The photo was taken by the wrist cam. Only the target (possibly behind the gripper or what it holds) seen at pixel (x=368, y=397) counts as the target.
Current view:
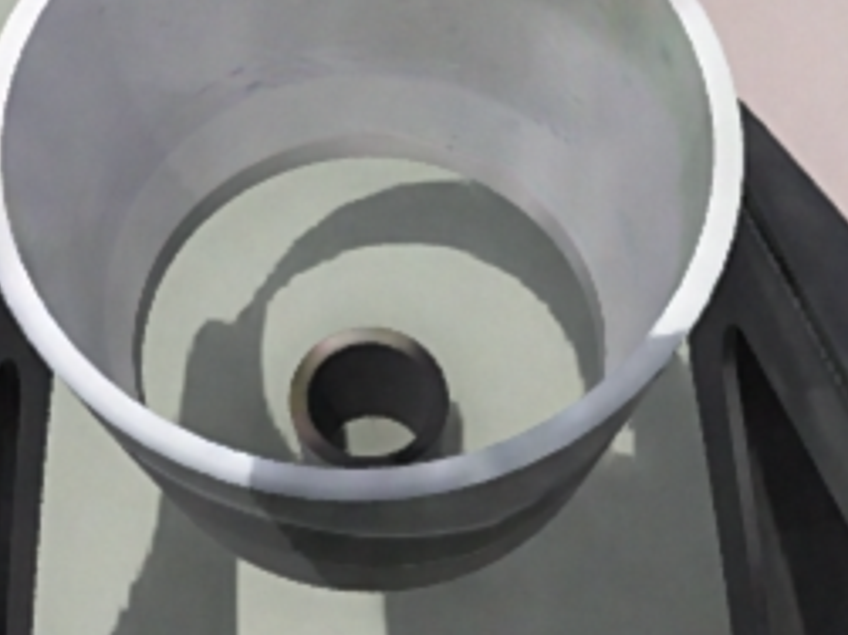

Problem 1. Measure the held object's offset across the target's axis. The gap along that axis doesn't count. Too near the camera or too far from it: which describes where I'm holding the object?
Too far from it.

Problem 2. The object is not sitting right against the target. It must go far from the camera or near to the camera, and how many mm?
Near to the camera, by 3.2 mm.

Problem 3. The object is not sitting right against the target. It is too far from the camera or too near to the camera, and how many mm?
Too far from the camera, by 3.2 mm.
